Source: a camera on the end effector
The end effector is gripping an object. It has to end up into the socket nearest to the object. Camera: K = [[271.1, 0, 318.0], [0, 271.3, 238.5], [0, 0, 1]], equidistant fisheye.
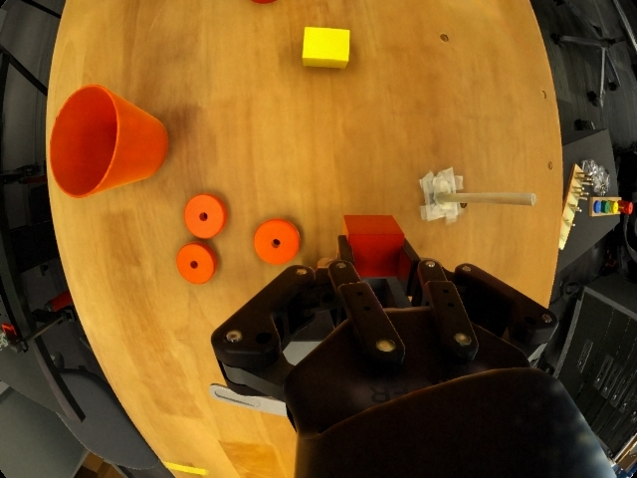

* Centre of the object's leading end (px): (369, 263)
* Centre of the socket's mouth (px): (366, 294)
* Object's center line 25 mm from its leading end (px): (372, 228)
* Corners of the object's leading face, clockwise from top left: (342, 252), (388, 252), (400, 276), (345, 278)
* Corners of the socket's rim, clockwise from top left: (336, 280), (386, 278), (399, 309), (341, 313)
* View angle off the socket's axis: 54°
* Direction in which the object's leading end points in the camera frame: [0.01, 0.91, 0.42]
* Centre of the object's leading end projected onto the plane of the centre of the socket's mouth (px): (367, 285)
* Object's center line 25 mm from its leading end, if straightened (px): (372, 228)
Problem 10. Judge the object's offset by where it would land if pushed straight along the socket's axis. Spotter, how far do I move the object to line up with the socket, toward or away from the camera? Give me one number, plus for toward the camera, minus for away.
+10 mm
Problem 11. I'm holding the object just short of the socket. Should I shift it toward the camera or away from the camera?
I should shift it toward the camera.
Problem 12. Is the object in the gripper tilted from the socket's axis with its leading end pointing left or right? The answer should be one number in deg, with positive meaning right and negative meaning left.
0
